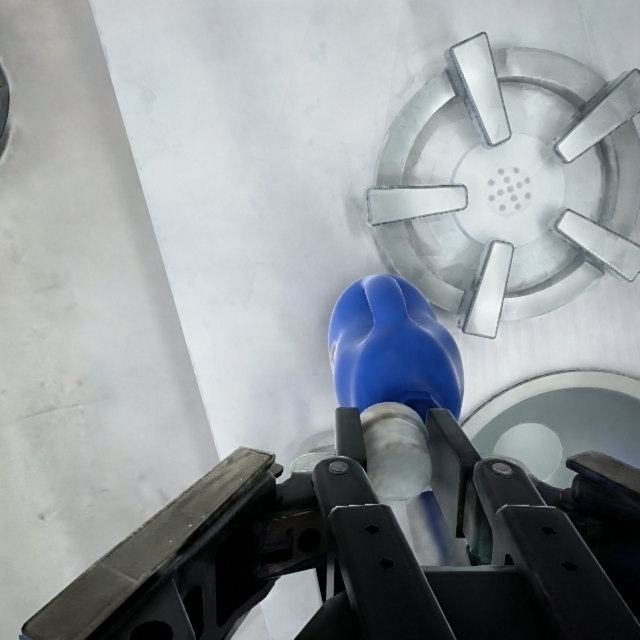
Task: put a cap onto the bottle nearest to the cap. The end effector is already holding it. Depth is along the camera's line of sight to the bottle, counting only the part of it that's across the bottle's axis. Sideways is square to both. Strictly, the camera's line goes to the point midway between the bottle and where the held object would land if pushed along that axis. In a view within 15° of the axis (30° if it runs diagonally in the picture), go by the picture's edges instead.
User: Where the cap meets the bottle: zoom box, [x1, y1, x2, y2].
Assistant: [270, 350, 490, 570]
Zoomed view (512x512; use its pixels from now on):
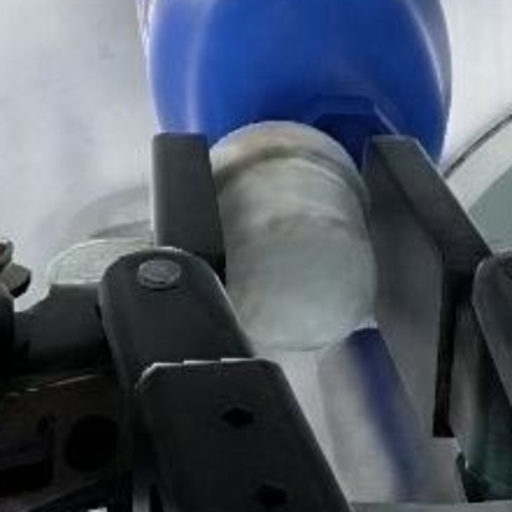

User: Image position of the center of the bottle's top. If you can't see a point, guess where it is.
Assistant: [345, 176]

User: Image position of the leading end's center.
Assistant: [274, 201]

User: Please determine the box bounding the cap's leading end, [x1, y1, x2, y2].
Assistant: [186, 119, 362, 281]

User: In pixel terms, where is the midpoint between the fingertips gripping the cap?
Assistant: [280, 200]

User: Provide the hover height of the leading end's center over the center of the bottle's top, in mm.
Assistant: 2.3

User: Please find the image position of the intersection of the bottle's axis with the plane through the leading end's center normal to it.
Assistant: [348, 183]

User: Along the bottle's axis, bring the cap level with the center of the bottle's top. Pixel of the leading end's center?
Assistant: [272, 194]
